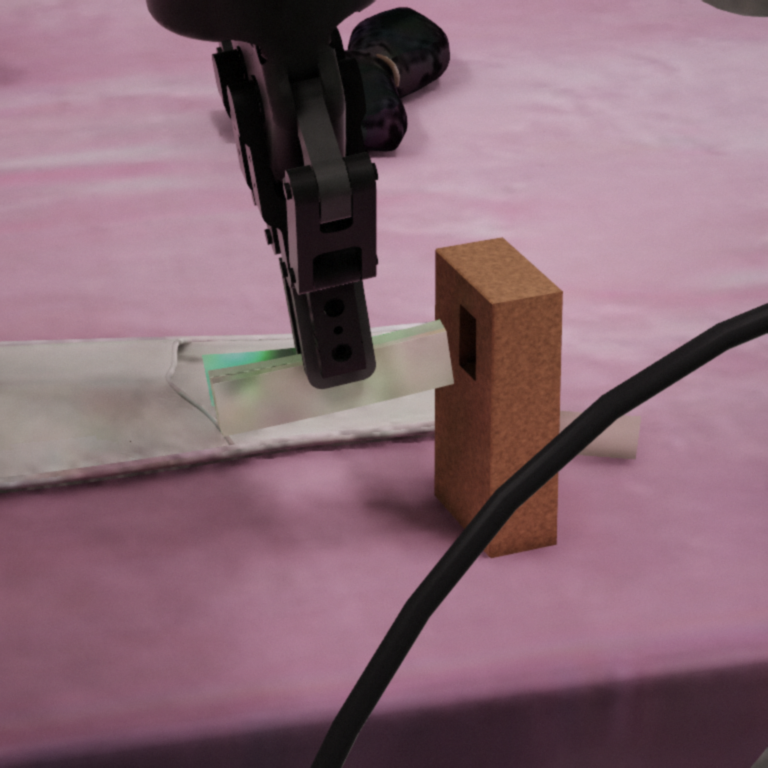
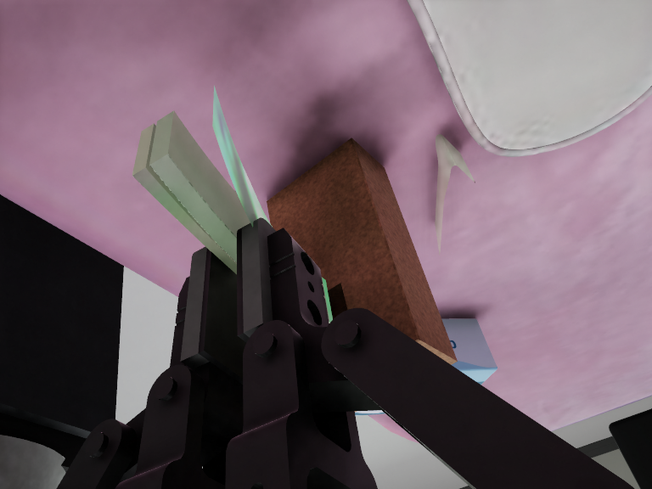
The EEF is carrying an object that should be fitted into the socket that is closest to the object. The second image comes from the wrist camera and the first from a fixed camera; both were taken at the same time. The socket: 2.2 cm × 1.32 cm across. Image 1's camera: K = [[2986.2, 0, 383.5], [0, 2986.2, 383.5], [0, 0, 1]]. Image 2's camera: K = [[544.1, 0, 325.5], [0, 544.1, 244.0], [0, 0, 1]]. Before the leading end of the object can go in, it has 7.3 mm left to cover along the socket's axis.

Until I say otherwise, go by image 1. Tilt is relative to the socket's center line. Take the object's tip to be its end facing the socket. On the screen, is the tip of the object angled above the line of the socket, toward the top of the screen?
Yes

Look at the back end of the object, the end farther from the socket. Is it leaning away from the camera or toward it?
Away

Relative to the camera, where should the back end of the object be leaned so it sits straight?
Toward the camera

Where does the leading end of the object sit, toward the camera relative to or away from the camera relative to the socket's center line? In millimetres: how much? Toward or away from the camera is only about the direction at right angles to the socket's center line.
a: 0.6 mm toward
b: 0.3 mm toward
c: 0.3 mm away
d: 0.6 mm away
d

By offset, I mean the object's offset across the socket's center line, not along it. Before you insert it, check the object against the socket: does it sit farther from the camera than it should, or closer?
Farther
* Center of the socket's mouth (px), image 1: (467,342)
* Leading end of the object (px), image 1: (447,351)
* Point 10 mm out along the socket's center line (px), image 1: (439,347)
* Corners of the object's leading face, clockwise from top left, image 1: (439,318), (446,331), (454,383), (447,371)
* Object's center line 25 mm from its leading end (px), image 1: (371,368)
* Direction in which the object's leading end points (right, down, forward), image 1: [0.97, -0.21, 0.11]
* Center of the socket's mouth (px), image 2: (332,318)
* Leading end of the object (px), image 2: (316,307)
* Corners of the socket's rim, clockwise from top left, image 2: (311,300), (340,282), (355,338), (322,356)
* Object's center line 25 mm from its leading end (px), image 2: (274,263)
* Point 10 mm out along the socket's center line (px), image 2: (313,309)
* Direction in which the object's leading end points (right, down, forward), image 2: [0.48, 0.59, 0.65]
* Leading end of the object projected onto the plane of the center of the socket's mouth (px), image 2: (330,314)
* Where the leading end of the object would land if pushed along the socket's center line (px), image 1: (467,347)

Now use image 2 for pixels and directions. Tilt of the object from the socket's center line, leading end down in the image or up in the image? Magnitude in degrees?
13° down
